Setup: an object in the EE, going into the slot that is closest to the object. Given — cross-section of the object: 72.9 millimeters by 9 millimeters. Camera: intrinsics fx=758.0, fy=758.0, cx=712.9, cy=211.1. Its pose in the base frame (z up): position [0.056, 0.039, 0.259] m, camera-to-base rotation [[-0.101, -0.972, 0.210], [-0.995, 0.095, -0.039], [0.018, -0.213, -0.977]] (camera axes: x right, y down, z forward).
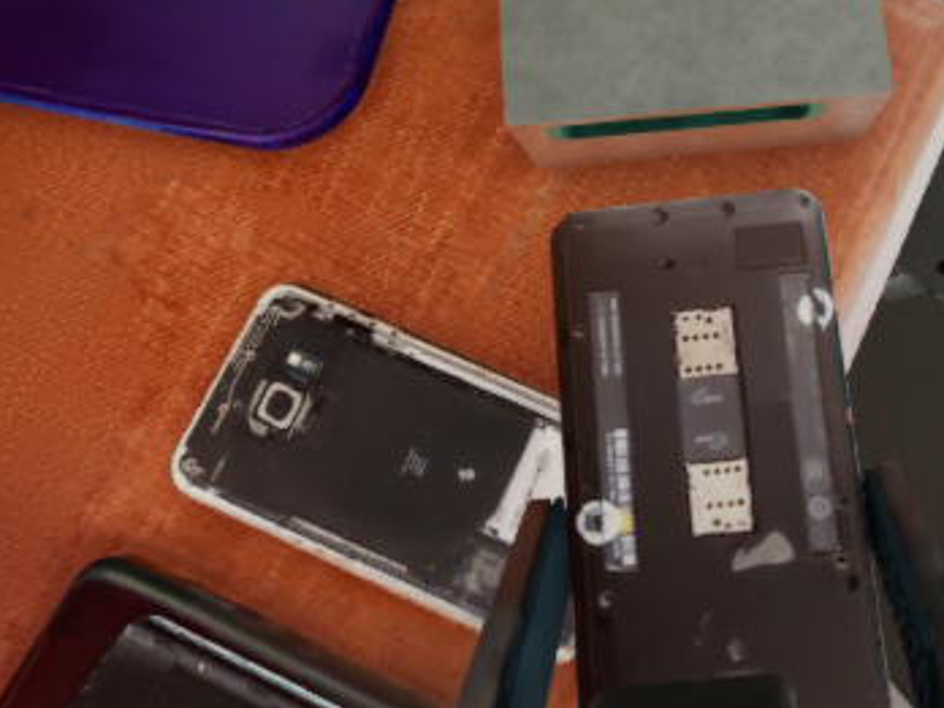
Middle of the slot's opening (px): [686, 122]
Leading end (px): [684, 202]
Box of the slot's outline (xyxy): [558, 103, 812, 139]
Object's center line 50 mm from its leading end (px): [703, 391]
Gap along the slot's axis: 31 mm
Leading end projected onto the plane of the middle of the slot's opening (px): [673, 95]
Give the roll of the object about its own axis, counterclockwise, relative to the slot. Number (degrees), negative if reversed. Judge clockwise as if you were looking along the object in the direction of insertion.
2
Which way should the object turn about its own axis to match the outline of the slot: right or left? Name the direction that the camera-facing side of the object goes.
Right
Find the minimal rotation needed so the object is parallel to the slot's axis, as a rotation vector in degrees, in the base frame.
[0, 0, 0]
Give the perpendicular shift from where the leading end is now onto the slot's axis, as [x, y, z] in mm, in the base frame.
[0.0, -3.2, -23.6]
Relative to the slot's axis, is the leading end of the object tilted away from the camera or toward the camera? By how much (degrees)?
0 deg
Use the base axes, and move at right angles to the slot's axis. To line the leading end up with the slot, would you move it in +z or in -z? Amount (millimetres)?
Unclear from this view: probably between 28 mm -z and 17 mm -z. A closer look or another angle would help.
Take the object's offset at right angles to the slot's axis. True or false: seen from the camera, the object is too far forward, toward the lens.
True
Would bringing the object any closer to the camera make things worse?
Yes
